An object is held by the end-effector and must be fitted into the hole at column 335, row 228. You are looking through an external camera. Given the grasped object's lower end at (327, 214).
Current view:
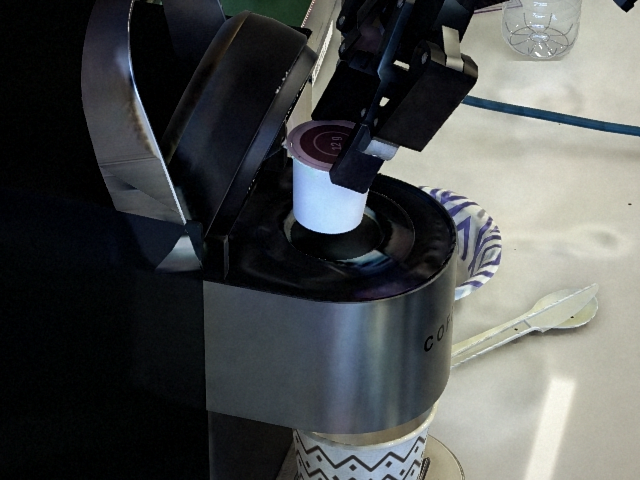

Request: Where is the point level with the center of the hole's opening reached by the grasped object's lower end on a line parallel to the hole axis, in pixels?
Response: (327, 229)
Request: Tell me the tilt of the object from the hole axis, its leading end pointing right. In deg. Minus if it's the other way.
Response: -4
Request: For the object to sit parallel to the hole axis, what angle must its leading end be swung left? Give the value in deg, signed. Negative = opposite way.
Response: -4
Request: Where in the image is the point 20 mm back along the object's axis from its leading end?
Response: (331, 183)
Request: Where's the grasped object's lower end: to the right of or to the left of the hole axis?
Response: left
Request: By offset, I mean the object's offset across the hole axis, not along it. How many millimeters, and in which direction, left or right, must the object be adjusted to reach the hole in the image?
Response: 4 mm, right
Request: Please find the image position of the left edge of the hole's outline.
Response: (283, 227)
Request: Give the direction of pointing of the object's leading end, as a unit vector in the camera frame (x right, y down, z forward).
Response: [-0.09, 0.81, 0.58]
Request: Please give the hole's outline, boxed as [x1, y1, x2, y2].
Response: [284, 198, 386, 259]
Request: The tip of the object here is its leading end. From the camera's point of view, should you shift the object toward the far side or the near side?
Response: The far side
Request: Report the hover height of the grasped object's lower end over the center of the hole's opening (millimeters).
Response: 10
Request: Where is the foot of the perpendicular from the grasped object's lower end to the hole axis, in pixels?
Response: (335, 212)
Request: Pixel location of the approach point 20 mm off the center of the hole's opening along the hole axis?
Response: (336, 197)
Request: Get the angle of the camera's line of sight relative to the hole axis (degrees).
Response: 54
